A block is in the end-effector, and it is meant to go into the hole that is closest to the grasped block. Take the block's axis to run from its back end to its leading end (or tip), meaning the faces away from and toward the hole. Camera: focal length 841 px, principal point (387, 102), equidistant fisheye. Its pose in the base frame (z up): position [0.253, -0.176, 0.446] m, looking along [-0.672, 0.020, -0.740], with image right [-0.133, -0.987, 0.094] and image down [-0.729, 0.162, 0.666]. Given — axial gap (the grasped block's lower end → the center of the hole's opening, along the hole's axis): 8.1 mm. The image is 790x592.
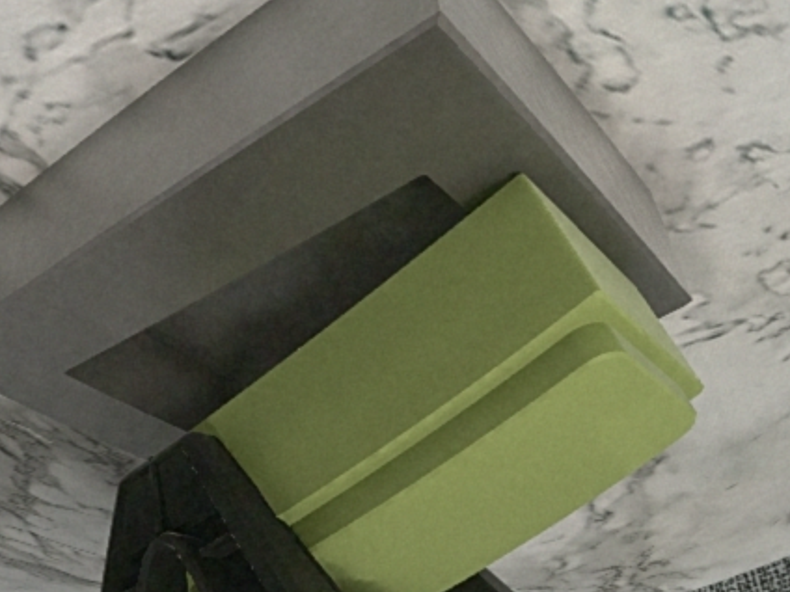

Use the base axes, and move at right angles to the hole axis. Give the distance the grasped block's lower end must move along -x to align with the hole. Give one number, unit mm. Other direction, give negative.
-0.4
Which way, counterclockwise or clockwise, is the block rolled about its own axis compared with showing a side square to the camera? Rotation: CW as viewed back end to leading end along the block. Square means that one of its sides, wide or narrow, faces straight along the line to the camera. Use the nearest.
counterclockwise
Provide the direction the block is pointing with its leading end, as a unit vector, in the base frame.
[-0.11, 0.21, -0.97]
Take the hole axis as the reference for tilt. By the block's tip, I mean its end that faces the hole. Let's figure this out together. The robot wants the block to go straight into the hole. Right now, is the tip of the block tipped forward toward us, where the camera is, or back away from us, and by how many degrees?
Back away from us, 8 degrees.
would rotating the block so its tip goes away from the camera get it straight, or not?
no
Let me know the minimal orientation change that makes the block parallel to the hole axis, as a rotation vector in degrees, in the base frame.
[-12, -6, 0]
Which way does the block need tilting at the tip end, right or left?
Right
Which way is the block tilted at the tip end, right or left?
Left
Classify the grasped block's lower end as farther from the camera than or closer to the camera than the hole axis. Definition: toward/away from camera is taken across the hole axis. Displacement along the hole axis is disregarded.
closer
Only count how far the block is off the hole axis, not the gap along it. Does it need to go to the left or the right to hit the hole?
left
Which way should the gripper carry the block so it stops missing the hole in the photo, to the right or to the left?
It should carry it to the left.
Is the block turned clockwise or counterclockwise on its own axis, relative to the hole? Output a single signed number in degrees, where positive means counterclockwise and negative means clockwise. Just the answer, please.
0
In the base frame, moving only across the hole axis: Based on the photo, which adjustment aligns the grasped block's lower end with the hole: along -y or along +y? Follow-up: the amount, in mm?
11.5 mm +y
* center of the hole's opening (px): (299, 343)
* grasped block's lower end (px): (389, 385)
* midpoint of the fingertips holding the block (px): (268, 485)
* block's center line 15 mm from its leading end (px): (426, 479)
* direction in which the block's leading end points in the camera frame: [-0.28, -0.53, 0.80]
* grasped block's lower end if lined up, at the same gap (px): (301, 395)
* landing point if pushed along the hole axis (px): (383, 333)
